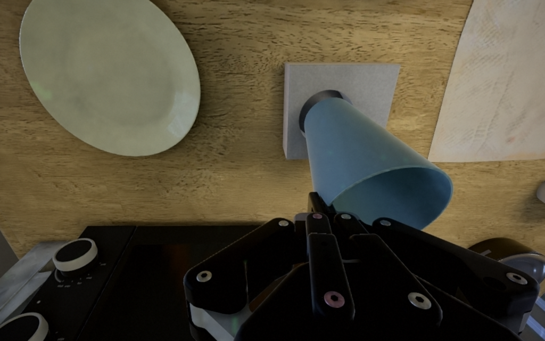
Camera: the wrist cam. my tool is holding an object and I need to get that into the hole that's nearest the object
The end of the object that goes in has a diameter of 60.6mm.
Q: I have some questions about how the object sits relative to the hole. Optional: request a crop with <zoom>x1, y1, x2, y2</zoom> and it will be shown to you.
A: <zoom>200, 50, 400, 250</zoom>
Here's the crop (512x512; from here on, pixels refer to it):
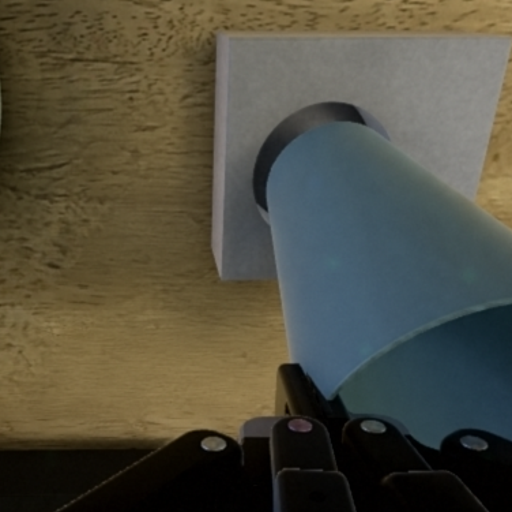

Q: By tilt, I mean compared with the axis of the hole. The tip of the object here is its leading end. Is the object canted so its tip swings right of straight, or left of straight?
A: Left

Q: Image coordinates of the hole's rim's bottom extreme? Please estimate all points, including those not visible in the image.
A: (316, 243)

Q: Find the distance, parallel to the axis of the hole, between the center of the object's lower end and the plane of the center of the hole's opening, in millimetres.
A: 6.0 mm

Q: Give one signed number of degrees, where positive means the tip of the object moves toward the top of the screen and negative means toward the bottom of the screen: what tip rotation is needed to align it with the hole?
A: -14

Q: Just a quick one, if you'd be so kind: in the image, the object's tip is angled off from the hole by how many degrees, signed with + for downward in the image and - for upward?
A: -14°

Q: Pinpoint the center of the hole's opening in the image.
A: (323, 176)

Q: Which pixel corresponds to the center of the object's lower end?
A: (327, 180)

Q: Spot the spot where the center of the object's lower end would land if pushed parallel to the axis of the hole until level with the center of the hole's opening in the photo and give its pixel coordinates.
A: (323, 176)

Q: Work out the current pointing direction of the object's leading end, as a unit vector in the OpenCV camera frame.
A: [-0.12, -0.66, 0.74]

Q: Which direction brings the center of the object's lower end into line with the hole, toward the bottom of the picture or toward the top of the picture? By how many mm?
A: Down, 0.2 mm
